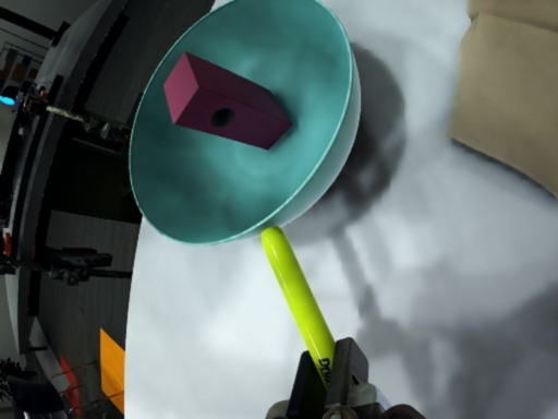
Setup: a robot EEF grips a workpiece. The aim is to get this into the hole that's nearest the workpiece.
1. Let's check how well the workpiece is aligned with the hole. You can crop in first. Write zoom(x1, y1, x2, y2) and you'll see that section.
zoom(90, 20, 390, 320)
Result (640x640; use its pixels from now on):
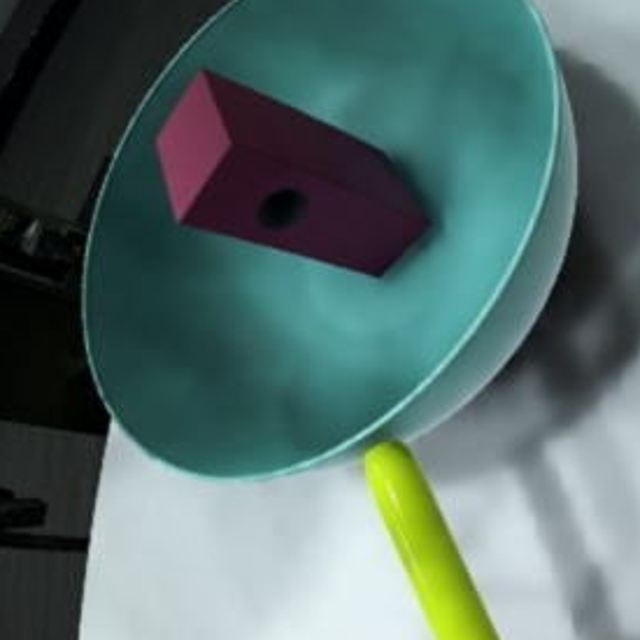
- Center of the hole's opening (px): (282, 209)
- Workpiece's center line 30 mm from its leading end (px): (440, 577)
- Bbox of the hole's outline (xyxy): [259, 190, 305, 226]
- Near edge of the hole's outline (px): (275, 193)
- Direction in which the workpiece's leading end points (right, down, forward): [-0.40, -0.87, 0.27]
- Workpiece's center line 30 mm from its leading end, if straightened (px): (441, 575)
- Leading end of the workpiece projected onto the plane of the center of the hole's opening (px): (276, 210)
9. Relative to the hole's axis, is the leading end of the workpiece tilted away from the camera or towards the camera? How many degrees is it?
Towards, 8°
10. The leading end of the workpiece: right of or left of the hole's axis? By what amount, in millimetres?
Left, 1.7 mm
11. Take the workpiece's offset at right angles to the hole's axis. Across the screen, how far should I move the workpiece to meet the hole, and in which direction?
1.7 mm to the right
